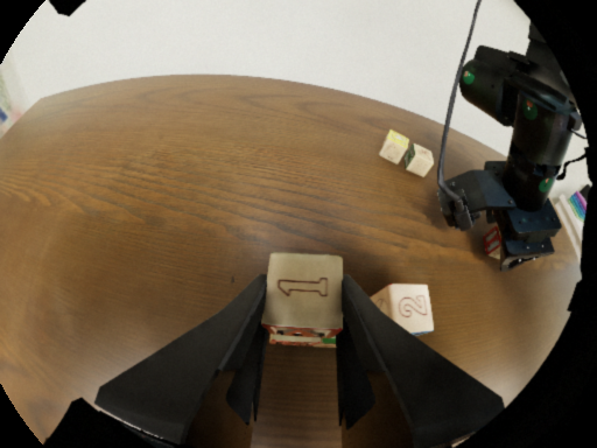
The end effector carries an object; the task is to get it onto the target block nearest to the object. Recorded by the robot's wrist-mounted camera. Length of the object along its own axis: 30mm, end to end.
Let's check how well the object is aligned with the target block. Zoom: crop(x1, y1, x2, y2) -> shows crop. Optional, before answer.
crop(240, 230, 360, 350)
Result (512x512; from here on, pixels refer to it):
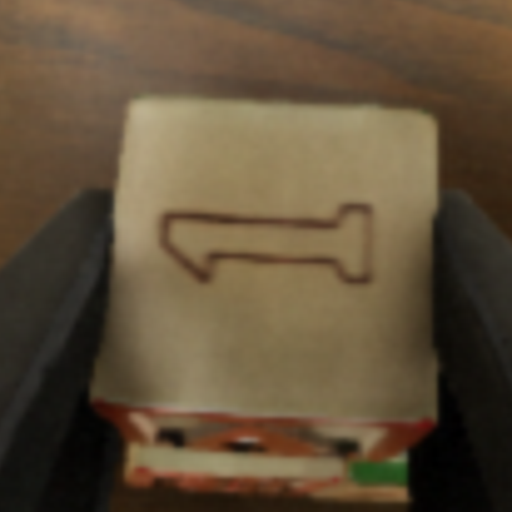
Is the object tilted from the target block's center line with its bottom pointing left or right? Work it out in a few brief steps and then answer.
Bottom at [268, 329]
30 mm back along its center line: [274, 251]
If it were straight, that would be at [330, 253]
The difference has a component of 55.4 px left
At about 11.1 px/mm, that's 55.4 / 11.1 = 5.0 mm
Its rear end leans asin(5.0 / 30) = 10° that way, so its bottom points right
Answer: Right
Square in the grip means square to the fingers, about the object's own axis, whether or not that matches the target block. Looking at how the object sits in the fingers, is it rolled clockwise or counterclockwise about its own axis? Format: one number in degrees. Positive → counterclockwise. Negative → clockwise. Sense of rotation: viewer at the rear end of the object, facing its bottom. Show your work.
Across its bottom, its midline runs from [143, 319] to [395, 335]
Square in the fingers, that would run from [142, 323] to [395, 331]
So it's rolled about 2° clockwise
Answer: -2
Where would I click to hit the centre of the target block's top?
[245, 376]
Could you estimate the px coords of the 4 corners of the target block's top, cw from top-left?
[153, 268], [344, 284], [342, 483], [137, 471]
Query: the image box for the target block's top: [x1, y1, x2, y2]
[137, 268, 344, 483]
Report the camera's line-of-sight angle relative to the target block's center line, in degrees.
14°
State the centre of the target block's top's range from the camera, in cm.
14.7 cm
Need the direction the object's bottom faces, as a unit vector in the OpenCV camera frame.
[0.00, 0.55, 0.83]
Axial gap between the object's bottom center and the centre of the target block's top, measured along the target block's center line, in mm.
Can't tell exactly when looking along the axis: roughly 21 to 37 mm. A look from the side would help.
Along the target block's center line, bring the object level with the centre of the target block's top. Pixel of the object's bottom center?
[230, 375]
